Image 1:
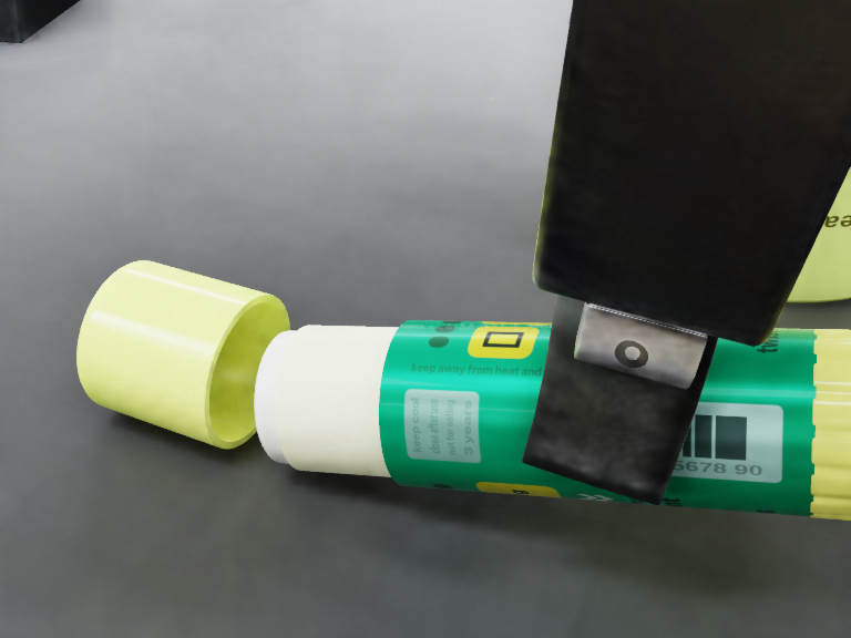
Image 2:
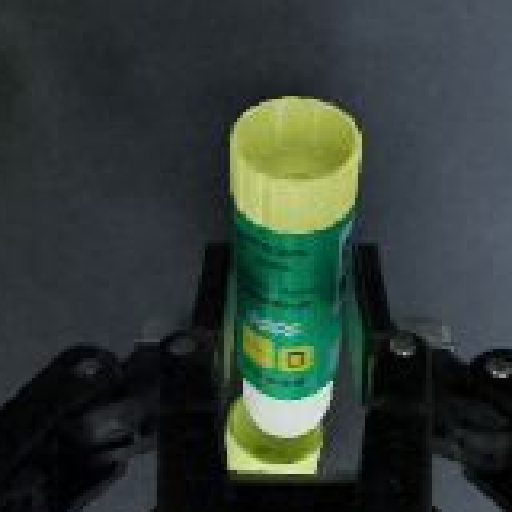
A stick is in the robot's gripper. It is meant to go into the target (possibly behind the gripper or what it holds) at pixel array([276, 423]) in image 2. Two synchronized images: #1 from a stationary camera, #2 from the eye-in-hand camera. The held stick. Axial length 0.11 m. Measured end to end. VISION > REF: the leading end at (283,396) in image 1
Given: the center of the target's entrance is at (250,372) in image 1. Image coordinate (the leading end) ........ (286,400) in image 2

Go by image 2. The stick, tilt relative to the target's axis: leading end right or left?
Right

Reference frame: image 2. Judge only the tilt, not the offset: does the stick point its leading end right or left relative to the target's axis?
Right

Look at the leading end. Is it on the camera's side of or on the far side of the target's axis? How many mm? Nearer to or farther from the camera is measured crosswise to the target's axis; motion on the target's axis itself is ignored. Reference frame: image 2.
Far side, 1.8 mm

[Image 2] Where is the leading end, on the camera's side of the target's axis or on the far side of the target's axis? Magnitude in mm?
Far side, 1.8 mm

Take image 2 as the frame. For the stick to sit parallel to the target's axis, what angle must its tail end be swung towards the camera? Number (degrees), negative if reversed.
-13

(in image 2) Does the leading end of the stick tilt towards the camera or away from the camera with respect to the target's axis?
Away

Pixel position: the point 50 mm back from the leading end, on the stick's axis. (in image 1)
(544,409)

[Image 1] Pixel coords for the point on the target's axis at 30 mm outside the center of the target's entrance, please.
(391,416)

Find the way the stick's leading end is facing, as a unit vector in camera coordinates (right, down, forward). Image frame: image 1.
[-0.94, -0.02, 0.33]

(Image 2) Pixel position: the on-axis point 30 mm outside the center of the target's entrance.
(289,352)

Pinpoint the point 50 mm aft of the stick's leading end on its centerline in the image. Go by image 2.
(290,300)

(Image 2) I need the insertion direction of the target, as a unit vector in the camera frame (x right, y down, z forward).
[-0.14, 0.89, 0.44]

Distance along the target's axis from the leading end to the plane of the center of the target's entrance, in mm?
8.5 mm

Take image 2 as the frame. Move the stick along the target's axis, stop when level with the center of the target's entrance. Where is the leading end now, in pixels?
(282,419)

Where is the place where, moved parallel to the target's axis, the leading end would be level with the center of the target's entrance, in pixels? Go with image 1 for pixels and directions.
(244,384)

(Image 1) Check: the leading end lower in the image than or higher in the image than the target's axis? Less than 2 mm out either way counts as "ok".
Lower

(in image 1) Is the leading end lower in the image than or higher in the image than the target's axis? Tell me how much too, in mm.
Lower, 2.5 mm

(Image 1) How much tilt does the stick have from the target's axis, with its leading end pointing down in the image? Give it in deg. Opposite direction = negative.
13

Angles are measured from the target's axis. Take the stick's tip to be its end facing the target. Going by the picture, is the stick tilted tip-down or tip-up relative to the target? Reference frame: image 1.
tip-down

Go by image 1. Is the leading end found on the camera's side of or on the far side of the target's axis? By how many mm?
Camera's side, 0.6 mm
